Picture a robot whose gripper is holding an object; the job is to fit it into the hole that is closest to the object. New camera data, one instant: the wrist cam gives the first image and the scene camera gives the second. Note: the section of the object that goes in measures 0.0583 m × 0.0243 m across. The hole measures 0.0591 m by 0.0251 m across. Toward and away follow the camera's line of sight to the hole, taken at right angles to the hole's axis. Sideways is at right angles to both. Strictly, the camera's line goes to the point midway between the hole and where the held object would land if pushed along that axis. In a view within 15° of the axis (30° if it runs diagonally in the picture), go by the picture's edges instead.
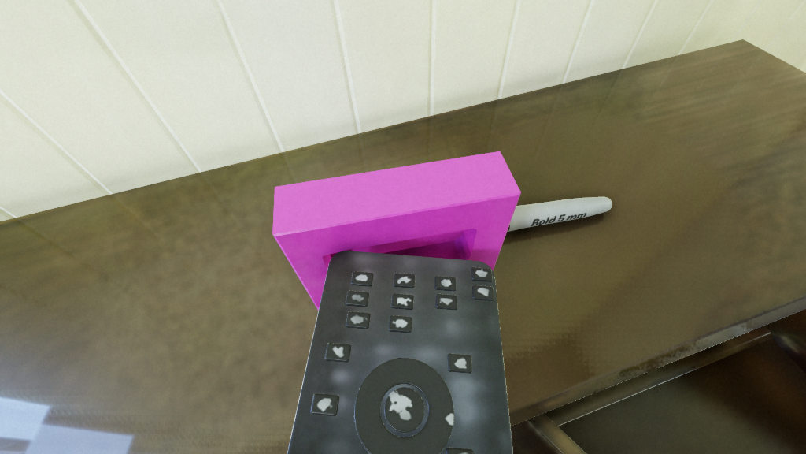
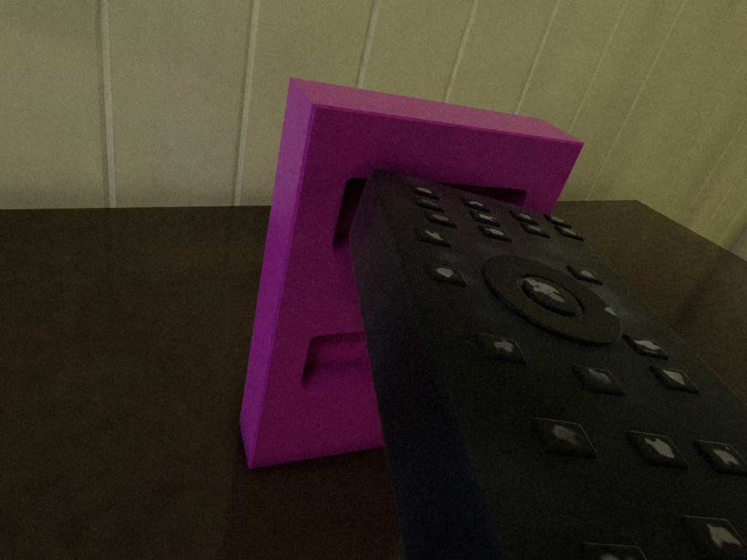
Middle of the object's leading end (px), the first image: (410, 269)
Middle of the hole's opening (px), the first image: (402, 258)
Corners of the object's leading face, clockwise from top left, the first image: (337, 248), (488, 260), (475, 288), (342, 277)
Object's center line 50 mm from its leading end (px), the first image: (402, 417)
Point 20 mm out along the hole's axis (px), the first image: (411, 304)
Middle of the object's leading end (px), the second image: (454, 227)
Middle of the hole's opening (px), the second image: (433, 223)
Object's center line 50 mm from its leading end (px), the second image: (522, 344)
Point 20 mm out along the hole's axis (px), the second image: (467, 260)
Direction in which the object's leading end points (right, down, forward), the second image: [-0.13, -0.54, 0.83]
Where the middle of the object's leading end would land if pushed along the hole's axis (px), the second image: (442, 214)
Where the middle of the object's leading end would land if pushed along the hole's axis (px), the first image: (407, 253)
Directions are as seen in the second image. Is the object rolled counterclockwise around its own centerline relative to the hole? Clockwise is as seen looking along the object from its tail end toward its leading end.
No
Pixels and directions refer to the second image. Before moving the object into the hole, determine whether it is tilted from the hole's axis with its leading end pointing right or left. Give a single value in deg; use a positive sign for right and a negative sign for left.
+7
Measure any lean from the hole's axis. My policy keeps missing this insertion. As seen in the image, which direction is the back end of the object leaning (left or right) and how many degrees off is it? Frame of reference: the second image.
Left, 7 degrees
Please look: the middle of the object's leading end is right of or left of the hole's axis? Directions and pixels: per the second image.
Right
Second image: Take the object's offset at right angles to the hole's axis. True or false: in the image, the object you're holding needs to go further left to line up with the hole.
True
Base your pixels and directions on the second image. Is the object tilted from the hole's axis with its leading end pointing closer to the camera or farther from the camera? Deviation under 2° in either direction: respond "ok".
Farther
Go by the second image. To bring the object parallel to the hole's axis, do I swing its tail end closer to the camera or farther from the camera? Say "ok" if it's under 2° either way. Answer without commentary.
Farther
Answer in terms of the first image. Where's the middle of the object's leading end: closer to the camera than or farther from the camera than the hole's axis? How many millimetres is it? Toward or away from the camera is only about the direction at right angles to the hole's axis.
Closer, 2.7 mm
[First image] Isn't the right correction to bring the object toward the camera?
No
